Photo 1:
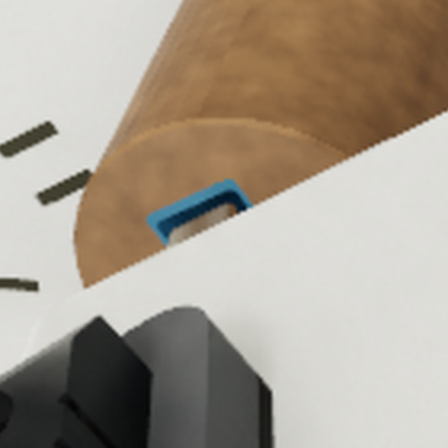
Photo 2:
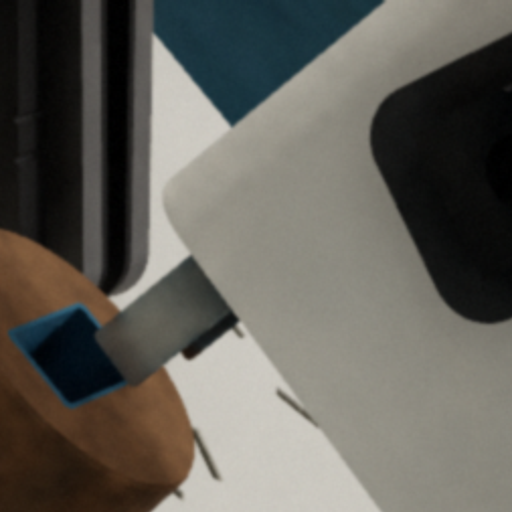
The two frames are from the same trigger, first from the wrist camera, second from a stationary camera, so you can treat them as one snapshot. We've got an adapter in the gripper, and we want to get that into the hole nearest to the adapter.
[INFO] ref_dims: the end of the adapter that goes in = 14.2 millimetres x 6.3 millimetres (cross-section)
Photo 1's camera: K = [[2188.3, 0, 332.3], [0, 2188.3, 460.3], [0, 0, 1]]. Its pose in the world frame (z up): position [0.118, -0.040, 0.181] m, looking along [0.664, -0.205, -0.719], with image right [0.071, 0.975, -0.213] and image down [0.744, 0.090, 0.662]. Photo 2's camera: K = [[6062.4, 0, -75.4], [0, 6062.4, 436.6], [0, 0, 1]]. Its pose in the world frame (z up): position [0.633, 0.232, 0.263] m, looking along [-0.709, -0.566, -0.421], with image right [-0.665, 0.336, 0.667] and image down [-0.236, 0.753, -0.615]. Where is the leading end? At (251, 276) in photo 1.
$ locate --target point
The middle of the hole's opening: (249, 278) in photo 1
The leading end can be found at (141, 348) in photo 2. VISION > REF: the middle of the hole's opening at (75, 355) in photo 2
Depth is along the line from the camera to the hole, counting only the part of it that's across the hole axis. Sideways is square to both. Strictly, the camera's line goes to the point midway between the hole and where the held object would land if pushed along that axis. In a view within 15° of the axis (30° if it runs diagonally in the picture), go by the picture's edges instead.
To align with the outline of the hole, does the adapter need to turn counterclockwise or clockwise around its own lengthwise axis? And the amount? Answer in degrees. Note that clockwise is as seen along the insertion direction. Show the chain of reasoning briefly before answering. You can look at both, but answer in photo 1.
Across its leading end, its midline runs from (199, 213) to (301, 336)
Matched to the hole, that would run from (200, 213) to (301, 336)
So it's rolled about 0°
Final answer: 0°

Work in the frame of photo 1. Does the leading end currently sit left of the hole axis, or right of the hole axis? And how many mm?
Right, 0.1 mm

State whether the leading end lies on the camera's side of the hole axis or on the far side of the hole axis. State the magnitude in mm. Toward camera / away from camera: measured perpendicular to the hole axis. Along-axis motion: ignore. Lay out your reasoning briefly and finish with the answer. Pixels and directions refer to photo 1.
Photo 1: leading end at (251, 276), hole at (249, 278)
Photo 2: leading end at (141, 348), hole at (75, 355)
Let g be the gap along the axis, d the offset away from photo 1's camera, and s the offset to the right in photo 1
s ≈ 0.1 mm
In photo 1 it looks -0.2 mm out along the axis: 0.65 g + 0.76 d = -0.2
In photo 2 it looks 4.9 mm out along the axis: 0.92 g - 0.19 d - 0.35 s = 4.9
Solving: g = 4.5 mm, d = -4.1 mm
Final answer: Camera's side, 4.1 mm

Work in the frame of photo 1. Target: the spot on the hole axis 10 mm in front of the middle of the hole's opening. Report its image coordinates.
(219, 353)

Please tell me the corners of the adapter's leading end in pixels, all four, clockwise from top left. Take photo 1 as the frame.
(168, 229), (231, 198), (333, 322), (271, 350)

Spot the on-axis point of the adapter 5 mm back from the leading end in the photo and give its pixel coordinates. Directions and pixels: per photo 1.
(241, 315)

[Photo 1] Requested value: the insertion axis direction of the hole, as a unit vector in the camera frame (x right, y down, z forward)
[0.21, -0.66, 0.72]

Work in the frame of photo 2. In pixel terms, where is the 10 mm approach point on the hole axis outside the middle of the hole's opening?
(149, 287)

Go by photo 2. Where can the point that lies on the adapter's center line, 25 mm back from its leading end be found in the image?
(334, 192)

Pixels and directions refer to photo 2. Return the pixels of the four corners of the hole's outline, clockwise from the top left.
(12, 333), (80, 306), (137, 375), (69, 404)

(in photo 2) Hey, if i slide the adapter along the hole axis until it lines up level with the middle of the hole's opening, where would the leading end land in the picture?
(108, 378)

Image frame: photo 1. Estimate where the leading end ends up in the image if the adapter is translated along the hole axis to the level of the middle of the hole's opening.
(265, 243)
